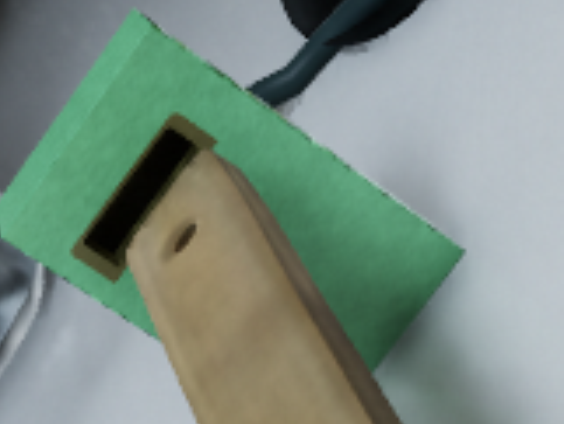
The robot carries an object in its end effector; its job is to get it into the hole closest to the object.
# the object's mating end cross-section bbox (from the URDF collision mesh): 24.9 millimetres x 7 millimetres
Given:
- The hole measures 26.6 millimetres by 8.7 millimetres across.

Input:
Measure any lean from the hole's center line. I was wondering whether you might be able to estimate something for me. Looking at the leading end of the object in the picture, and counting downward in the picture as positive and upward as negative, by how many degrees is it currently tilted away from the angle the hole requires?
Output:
-6°
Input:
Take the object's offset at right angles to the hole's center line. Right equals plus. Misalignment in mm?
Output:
5 mm
